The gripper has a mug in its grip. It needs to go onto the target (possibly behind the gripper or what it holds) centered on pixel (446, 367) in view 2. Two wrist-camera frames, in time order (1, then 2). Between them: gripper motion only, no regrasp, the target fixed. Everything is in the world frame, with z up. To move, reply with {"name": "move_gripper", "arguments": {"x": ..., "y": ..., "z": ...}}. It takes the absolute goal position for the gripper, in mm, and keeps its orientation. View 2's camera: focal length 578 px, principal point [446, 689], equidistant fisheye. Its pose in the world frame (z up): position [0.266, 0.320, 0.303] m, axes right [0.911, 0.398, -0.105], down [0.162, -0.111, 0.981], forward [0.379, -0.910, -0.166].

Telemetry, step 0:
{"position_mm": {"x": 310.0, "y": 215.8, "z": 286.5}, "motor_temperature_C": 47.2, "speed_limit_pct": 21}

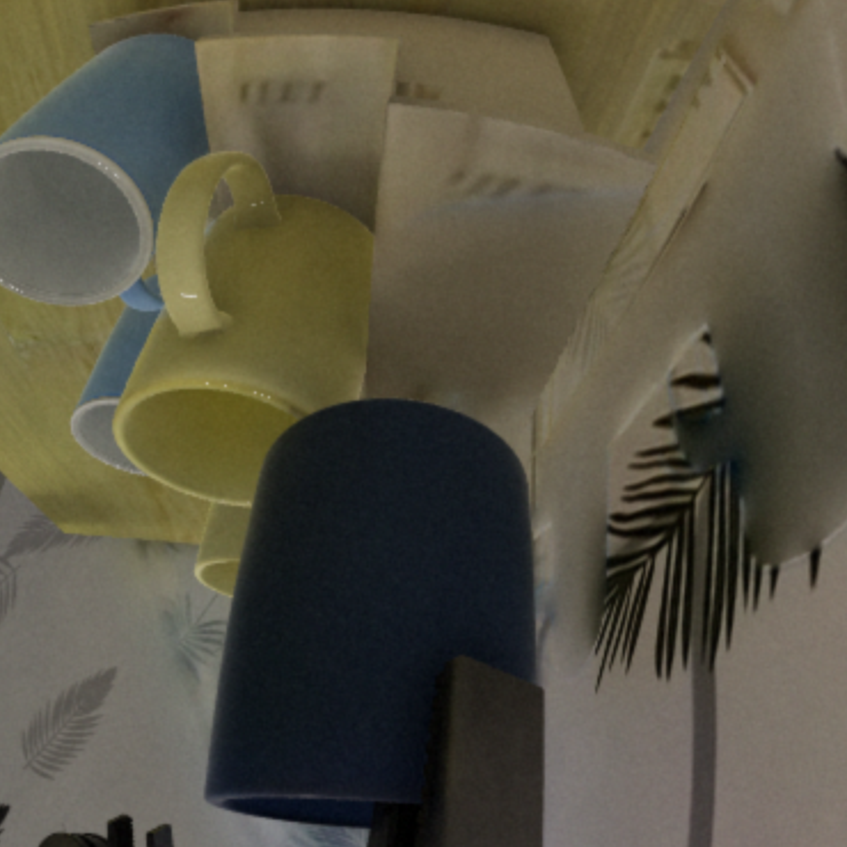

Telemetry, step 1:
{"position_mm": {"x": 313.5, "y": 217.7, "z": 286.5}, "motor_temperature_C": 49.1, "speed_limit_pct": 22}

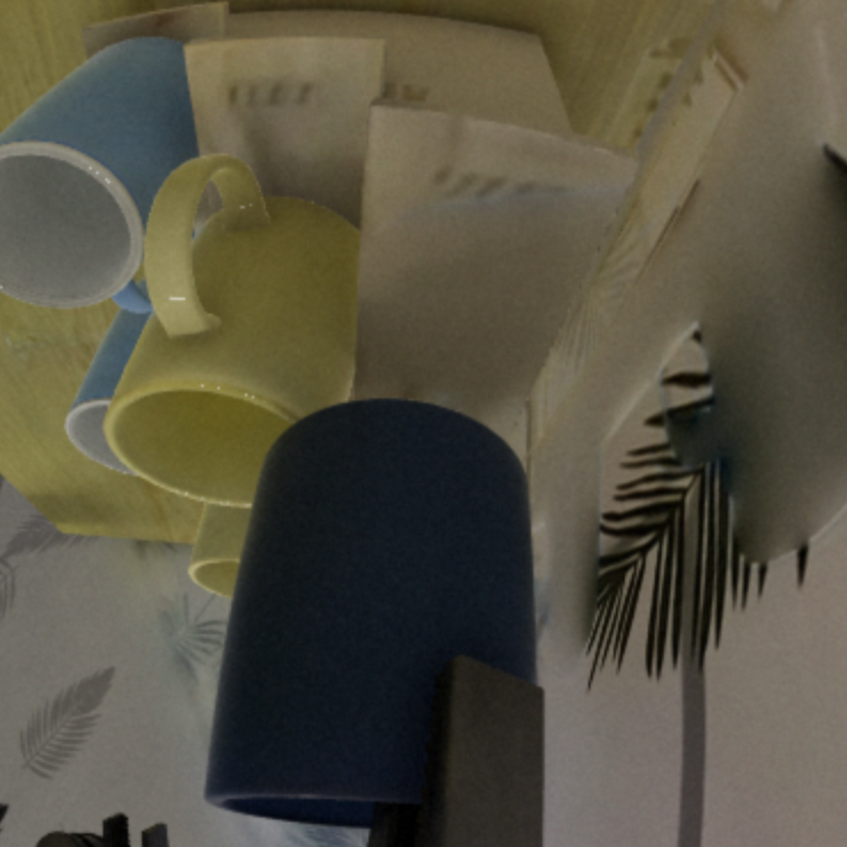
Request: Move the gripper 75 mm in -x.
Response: {"name": "move_gripper", "arguments": {"x": 238.5, "y": 217.7, "z": 286.5}}
